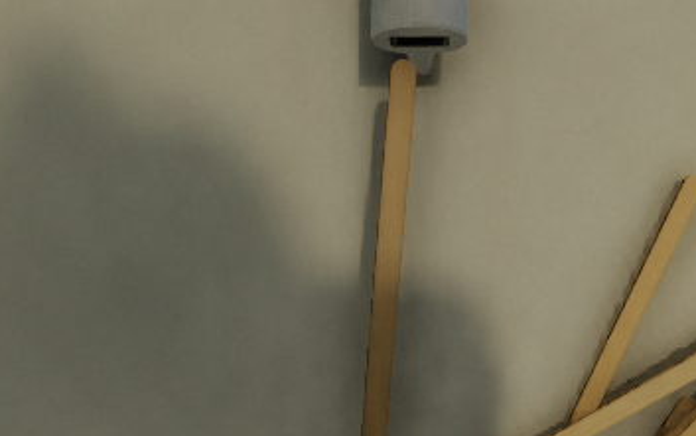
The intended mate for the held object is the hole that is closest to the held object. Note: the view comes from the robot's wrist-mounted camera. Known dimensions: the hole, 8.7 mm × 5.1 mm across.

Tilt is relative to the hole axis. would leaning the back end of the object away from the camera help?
yes
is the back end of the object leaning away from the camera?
no
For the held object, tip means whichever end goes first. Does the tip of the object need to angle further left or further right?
Further left
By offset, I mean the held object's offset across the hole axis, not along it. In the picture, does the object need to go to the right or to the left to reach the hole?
It needs to go to the right.
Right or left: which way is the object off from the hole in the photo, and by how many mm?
Left, 2.7 mm
